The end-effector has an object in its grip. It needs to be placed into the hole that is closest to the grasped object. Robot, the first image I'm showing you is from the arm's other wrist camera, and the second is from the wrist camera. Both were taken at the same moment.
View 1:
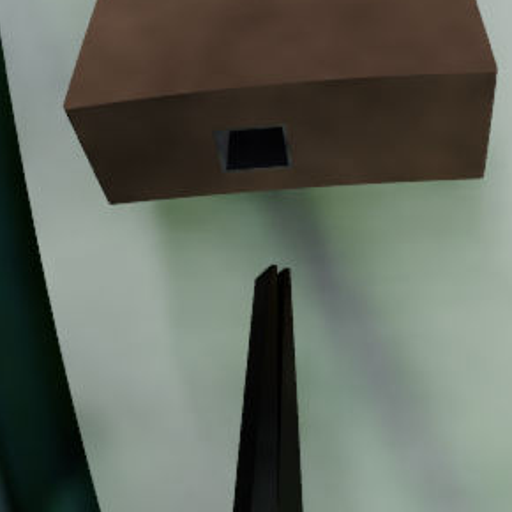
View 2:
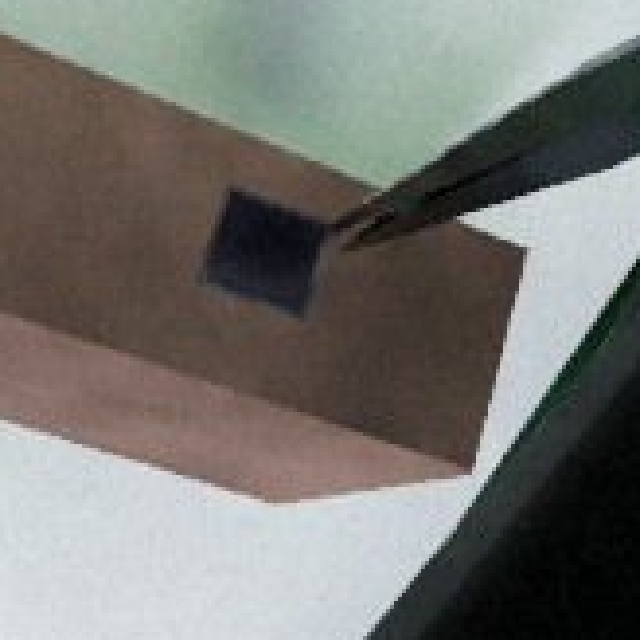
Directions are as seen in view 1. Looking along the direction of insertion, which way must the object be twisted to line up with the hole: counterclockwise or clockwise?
counterclockwise
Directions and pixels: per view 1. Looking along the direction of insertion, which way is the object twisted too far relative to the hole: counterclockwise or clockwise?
clockwise
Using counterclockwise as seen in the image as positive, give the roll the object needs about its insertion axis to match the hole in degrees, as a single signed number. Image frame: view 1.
37
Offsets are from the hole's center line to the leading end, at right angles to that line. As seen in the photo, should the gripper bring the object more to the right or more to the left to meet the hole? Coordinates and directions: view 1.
It should bring it more to the left.
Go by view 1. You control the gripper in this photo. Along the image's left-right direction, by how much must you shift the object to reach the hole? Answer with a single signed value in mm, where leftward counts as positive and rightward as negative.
+3.4 mm
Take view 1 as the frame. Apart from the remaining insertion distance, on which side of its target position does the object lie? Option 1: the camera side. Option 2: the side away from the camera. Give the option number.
1
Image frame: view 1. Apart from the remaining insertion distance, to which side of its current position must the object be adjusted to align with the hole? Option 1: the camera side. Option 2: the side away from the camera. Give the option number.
2
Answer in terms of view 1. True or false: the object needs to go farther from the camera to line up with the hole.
True
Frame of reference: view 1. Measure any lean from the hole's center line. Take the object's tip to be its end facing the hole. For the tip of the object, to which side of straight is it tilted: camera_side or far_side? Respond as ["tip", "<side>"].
["tip", "camera_side"]
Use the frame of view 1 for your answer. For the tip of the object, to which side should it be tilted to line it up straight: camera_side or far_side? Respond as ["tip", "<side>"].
["tip", "far_side"]
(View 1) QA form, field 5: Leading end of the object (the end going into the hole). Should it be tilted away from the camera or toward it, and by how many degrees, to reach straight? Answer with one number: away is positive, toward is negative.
5°
